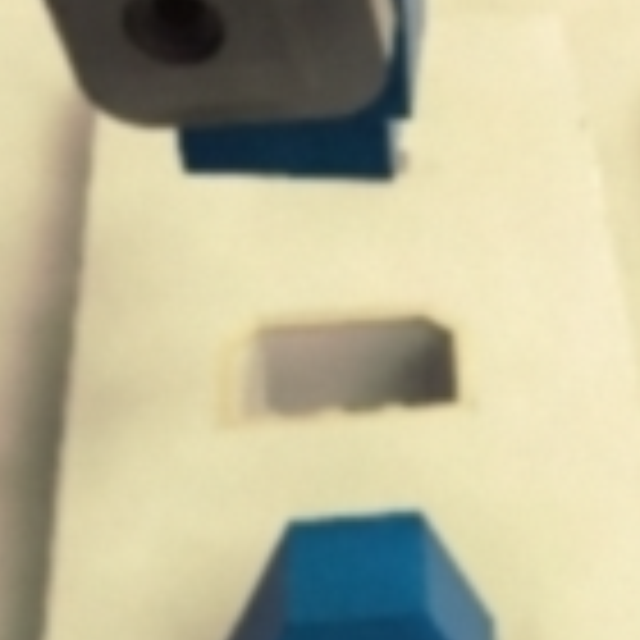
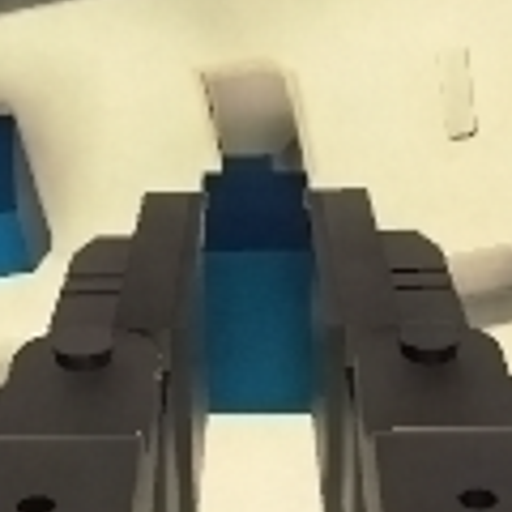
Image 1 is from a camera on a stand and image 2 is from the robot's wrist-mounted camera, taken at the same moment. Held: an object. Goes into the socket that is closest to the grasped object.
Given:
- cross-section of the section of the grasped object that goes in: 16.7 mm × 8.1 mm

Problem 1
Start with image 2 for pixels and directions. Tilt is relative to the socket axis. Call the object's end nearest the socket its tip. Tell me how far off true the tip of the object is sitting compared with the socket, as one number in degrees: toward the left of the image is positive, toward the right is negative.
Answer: -4°

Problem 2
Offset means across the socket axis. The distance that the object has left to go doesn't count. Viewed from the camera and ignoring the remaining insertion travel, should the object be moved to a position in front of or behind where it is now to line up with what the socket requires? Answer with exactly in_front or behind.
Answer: behind

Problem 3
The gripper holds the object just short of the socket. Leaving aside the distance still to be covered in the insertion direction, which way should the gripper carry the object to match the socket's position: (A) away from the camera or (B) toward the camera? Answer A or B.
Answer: A

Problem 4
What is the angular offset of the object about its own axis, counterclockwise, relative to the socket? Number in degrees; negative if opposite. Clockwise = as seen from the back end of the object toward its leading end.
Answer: -10

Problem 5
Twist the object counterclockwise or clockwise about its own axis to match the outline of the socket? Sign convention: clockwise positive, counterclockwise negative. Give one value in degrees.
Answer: -10

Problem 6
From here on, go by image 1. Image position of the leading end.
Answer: [295, 143]

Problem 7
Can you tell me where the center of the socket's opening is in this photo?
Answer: [343, 364]

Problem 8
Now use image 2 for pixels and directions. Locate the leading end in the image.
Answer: [256, 216]

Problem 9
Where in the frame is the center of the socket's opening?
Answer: [256, 131]

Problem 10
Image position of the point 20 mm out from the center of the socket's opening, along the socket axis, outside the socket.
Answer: [270, 203]

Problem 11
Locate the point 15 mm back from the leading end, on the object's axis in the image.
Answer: [258, 282]

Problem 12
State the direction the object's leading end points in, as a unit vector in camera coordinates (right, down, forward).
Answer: [0.03, -0.42, 0.91]

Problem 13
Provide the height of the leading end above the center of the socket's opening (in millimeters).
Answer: 27

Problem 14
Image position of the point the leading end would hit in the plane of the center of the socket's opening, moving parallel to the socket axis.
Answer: [239, 115]

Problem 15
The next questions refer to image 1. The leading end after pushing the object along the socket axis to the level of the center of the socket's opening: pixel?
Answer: [311, 381]
